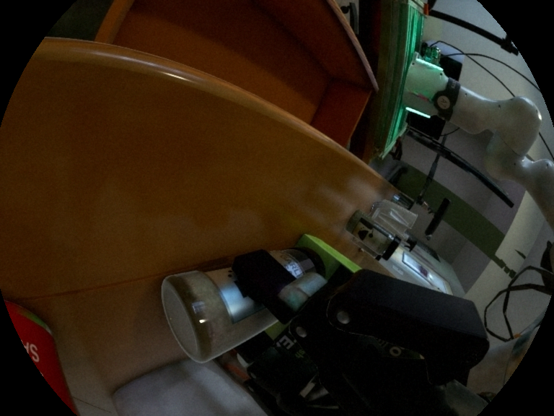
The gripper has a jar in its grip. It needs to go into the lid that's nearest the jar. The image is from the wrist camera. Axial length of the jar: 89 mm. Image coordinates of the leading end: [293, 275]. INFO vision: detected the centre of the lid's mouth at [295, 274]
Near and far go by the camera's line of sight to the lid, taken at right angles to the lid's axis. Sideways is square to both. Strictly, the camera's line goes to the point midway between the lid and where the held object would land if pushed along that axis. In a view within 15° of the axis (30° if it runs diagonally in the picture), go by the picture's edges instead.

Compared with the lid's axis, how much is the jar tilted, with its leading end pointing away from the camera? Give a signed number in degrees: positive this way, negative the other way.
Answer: -6

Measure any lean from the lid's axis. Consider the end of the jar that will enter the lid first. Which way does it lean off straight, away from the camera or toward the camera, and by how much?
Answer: Toward the camera, 6°

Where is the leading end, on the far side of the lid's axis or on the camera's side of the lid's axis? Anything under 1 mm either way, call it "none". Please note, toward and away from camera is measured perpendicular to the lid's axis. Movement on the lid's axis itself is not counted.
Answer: camera's side

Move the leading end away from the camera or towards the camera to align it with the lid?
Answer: away
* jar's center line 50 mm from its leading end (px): [241, 298]
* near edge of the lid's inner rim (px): [316, 264]
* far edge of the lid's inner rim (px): [276, 282]
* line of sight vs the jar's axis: 39 deg
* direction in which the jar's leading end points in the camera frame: [0.63, -0.02, 0.77]
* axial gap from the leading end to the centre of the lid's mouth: 17 mm
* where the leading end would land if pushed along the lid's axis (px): [303, 270]
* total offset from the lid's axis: 9 mm
